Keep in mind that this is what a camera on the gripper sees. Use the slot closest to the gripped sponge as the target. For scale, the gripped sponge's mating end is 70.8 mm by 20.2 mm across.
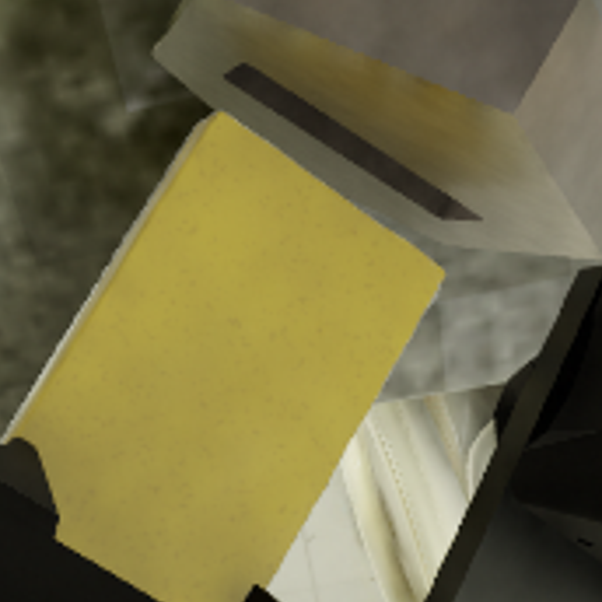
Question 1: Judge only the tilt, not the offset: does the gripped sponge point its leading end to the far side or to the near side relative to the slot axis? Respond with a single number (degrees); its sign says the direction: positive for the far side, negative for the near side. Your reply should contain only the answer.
6.1
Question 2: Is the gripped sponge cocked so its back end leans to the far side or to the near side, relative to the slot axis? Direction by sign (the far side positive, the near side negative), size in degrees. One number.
-6.1
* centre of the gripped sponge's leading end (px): x=323, y=194
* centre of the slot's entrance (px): x=352, y=148
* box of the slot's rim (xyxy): [220, 60, 488, 221]
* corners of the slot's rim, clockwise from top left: x=220, y=77, x=244, y=60, x=488, y=221, x=441, y=220
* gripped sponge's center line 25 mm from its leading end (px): x=272, y=280
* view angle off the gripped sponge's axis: 72.2°
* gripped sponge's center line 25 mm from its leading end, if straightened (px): x=273, y=282
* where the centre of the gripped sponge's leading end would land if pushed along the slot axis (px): x=350, y=147
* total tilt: 6.1°
